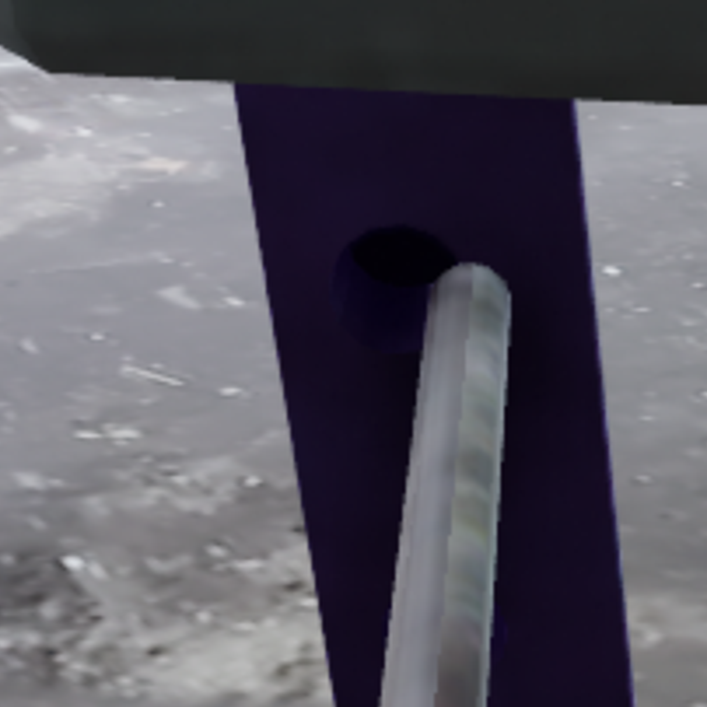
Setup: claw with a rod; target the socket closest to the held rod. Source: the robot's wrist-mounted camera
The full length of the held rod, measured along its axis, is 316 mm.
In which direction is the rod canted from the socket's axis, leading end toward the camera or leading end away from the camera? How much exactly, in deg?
toward, 11.3 deg
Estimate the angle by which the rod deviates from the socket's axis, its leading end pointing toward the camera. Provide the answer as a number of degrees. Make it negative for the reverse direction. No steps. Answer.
11.3
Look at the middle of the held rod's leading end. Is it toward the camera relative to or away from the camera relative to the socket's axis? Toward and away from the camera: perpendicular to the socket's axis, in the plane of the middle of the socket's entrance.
toward
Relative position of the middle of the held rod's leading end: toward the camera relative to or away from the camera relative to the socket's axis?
toward
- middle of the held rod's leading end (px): (470, 288)
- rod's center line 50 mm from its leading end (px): (450, 625)
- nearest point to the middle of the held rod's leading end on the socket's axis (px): (396, 291)
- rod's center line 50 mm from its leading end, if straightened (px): (453, 509)
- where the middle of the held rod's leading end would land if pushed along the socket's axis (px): (470, 287)
